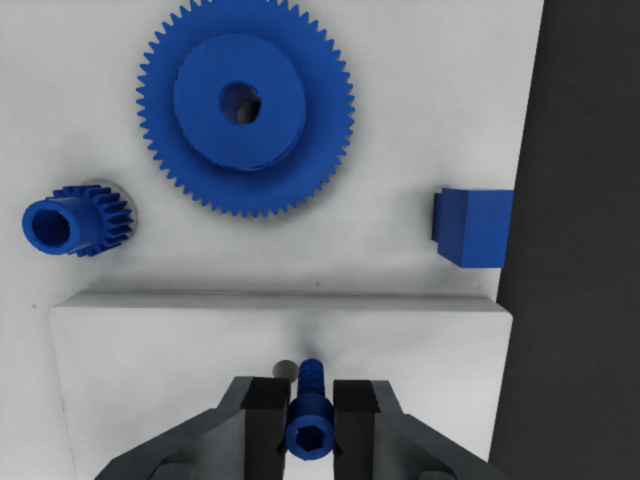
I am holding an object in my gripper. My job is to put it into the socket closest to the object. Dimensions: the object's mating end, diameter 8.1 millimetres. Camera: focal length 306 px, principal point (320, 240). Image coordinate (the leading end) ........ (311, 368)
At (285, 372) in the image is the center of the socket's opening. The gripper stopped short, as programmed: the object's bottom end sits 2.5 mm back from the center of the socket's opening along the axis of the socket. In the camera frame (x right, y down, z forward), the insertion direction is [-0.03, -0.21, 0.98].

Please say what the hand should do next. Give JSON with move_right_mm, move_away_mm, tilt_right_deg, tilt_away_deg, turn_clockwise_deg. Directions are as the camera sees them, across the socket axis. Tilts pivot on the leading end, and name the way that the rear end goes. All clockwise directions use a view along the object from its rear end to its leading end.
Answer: {"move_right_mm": -8.3, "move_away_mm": 3.4, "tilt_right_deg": 1, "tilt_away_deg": 3, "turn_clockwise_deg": 0}

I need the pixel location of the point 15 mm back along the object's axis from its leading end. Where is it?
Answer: (310, 400)

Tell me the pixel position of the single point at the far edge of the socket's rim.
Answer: (285, 384)

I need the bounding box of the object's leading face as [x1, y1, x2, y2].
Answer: [298, 357, 323, 380]

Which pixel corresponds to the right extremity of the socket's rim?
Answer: (299, 372)

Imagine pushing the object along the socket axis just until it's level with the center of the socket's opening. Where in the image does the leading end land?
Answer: (311, 364)

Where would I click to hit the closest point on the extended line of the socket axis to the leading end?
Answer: (285, 377)

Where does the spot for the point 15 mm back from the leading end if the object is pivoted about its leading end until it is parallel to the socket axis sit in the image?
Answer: (311, 402)
